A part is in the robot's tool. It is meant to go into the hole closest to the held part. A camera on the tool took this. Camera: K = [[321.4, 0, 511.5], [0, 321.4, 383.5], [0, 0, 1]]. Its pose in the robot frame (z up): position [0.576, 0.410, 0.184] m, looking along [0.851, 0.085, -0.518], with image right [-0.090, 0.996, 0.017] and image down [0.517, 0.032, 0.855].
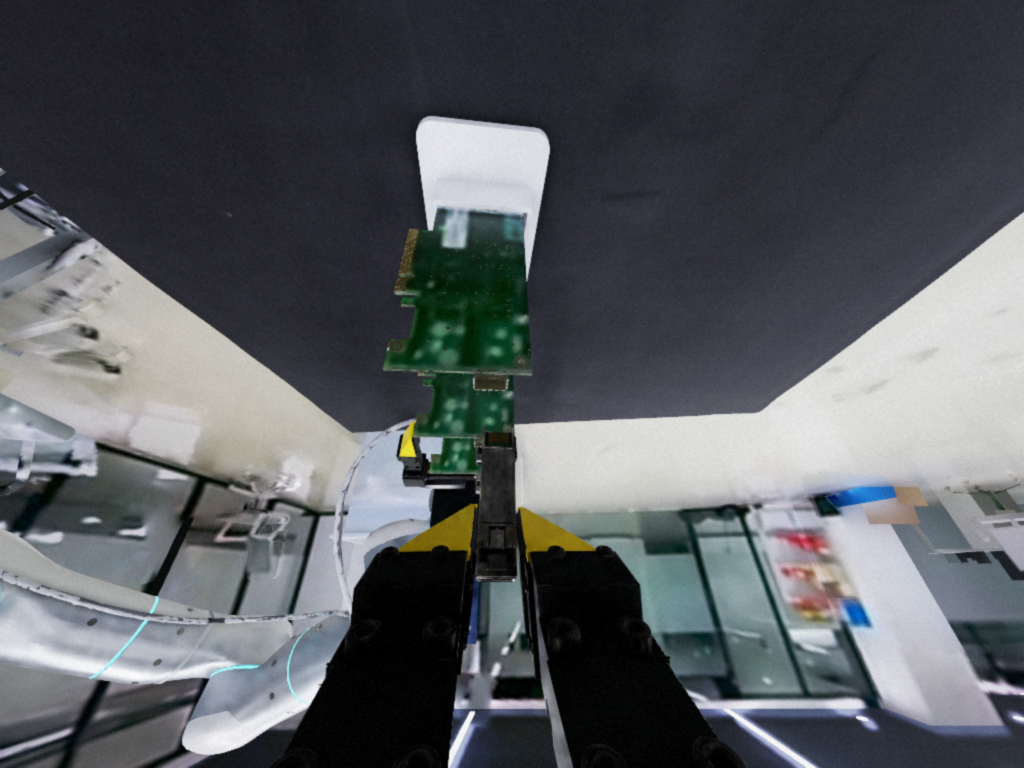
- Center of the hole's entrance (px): [490, 384]
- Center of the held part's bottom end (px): [498, 430]
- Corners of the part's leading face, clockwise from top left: [483, 424], [514, 426], [513, 435], [482, 434]
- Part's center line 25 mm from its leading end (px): [497, 486]
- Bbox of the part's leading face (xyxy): [482, 424, 514, 435]
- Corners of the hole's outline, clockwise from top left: [474, 377], [507, 378], [505, 390], [474, 389]
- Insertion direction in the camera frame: [-0.02, -0.86, 0.52]
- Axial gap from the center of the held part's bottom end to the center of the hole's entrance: 17.7 mm
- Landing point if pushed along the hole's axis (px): [498, 395]

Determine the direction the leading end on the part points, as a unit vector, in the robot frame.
[0.10, 0.02, -1.00]

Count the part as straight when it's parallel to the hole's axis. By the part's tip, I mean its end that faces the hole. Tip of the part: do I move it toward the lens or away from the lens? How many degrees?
Toward the lens, 6°

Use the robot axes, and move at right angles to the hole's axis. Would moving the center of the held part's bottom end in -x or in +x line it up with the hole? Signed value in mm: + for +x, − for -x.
-9.7

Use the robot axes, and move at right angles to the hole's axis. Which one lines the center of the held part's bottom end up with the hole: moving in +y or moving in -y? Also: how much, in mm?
4.1 mm -y

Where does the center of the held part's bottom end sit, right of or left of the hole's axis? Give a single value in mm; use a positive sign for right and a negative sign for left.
3.7

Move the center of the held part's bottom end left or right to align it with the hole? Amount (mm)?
3.7 mm left

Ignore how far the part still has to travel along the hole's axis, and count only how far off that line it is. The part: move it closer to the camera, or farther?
Closer

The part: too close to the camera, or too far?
Too far
